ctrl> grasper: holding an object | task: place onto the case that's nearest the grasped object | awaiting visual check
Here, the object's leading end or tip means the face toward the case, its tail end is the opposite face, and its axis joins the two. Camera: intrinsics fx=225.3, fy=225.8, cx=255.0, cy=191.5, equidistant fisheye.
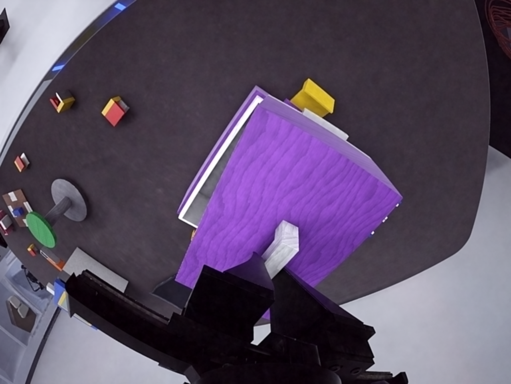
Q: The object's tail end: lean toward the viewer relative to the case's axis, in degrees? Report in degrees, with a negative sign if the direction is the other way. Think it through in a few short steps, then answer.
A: If it were straight, the object would be seen about 34° from end-on
It's seen about 31° from end-on
Its tail end leans 34 - 31 = 3° toward the viewer, so its leading end points away from the viewer
So: 3

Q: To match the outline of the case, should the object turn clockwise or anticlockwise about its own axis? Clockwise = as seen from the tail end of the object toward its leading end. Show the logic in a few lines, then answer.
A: Across its leading end, its midline runs from [226, 175] to [317, 223]
Matched to the case, that would run from [229, 169] to [313, 227]
So it's rolled about 8° anticlockwise
So: clockwise

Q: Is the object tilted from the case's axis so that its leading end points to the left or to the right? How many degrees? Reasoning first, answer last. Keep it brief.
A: Leading end at [274, 200]
50 mm back along its center line: [270, 231]
If it were straight, that would be at [278, 233]
The difference has a component of 8.2 px to the left
At about 1.21 px/mm, that's 8.2 / 1.21 = 6.8 mm
Its tail end leans asin(6.8 / 50) = 8° that way, so its leading end points to the right
So: 8° right

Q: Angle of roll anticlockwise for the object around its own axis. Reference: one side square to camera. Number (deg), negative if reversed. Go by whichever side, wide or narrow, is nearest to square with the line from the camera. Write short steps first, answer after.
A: Across its leading end, its midline runs from [226, 175] to [317, 223]
Square to the camera, that would run from [222, 193] to [326, 206]
So it's rolled about 23° clockwise
So: -23
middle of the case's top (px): [250, 190]
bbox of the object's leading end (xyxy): [197, 89, 372, 271]
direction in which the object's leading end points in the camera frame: [0.14, -0.48, 0.86]
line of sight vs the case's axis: 31°
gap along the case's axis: 18.3 mm
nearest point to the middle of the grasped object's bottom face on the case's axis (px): [250, 199]
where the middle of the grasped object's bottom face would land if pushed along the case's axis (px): [273, 191]
